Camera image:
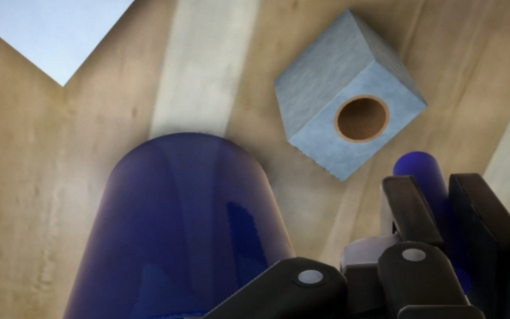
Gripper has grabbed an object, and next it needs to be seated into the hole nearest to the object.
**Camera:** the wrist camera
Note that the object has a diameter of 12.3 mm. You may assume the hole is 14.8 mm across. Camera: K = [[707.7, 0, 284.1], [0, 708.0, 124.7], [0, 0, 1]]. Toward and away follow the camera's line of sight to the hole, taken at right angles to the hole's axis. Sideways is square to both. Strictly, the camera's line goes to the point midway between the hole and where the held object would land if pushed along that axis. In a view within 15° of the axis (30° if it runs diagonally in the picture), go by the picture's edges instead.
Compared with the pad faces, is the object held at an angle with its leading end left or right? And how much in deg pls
2° right
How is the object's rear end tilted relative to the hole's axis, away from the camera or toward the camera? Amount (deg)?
9° toward
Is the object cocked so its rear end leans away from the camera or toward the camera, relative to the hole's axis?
Toward
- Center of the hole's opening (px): (361, 119)
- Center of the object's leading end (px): (415, 170)
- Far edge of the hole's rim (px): (370, 137)
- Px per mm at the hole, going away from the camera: 2.7
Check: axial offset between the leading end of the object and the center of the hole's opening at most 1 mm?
No
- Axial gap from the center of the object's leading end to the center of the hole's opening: 31.2 mm
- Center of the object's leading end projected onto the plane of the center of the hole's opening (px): (386, 110)
